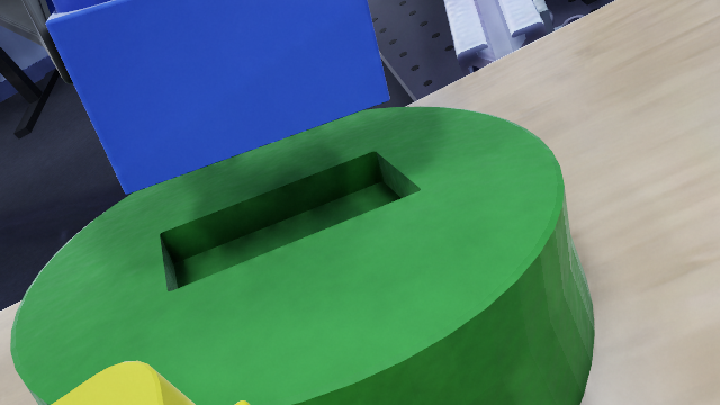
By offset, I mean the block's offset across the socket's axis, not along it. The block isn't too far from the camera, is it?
No, it isn't.

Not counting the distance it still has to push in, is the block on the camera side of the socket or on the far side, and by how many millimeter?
On the camera side, 1.7 mm.

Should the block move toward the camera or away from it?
away
